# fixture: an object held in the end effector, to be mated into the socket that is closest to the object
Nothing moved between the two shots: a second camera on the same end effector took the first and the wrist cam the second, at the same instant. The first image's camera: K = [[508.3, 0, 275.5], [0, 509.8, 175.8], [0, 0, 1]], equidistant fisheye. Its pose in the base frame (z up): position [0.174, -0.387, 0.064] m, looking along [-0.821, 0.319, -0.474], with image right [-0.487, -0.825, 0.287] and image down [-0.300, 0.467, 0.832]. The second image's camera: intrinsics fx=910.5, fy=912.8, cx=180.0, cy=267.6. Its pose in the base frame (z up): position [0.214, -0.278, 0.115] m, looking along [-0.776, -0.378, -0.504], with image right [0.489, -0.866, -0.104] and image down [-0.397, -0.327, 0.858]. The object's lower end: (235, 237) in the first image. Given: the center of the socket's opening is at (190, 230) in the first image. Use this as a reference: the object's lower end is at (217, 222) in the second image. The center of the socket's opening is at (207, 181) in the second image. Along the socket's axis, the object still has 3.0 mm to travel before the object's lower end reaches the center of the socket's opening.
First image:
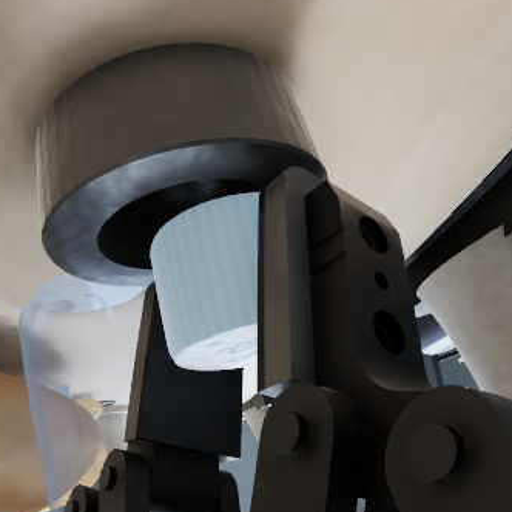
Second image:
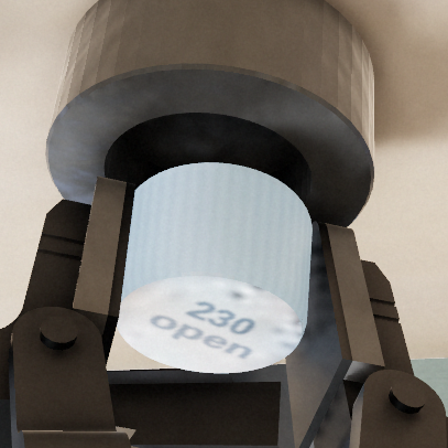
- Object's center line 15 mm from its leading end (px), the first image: (252, 309)
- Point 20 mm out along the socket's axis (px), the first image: (214, 328)
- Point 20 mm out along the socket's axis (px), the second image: (196, 280)
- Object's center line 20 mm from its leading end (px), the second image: (209, 317)
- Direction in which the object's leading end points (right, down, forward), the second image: [0.09, -0.82, 0.56]
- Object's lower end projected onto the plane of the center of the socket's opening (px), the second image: (218, 208)
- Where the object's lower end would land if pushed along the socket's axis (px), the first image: (231, 224)
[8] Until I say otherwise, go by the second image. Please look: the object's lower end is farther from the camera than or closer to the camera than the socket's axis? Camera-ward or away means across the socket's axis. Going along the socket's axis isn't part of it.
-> Farther
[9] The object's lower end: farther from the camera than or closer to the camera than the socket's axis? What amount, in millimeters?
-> Farther, 8.2 mm
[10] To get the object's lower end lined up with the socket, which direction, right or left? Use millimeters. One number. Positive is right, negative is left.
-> -2.5
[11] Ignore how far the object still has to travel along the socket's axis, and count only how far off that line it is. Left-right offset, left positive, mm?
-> -2.5 mm
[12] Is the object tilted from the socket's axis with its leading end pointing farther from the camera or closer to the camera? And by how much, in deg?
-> Farther, 4°
